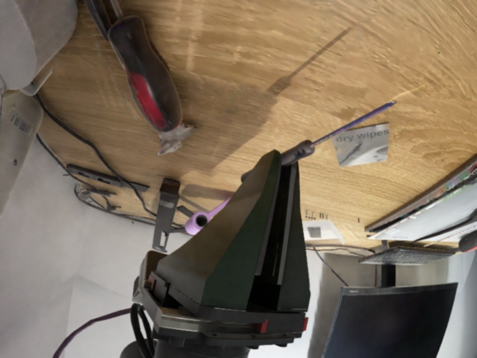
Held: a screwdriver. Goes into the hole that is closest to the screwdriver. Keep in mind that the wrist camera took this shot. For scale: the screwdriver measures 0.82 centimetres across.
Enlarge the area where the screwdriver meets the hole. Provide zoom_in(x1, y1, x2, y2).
zoom_in(180, 160, 280, 260)
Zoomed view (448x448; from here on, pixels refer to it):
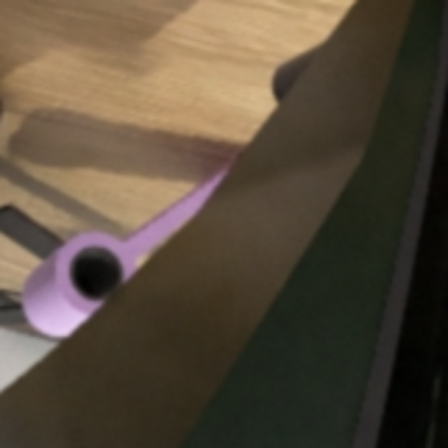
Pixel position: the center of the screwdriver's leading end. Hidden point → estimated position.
(292, 89)
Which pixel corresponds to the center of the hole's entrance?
(96, 273)
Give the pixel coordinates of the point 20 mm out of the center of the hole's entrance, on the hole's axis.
(120, 258)
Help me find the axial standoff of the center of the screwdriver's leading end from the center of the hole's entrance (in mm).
127.3 mm
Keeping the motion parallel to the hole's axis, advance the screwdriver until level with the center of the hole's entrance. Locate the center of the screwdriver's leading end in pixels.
(70, 261)
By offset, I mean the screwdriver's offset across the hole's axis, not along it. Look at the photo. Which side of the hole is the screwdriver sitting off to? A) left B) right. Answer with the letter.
A
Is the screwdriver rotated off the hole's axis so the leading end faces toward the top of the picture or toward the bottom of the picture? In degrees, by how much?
Unclear from this view: probably between 18 degrees up and 42 degrees down. A closer look or another angle would help.
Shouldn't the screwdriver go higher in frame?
No
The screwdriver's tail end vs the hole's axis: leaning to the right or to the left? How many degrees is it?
Hard to tell from this view: probably between 1 degree left and 60 degrees right. I'd look again from closer, or from another side.
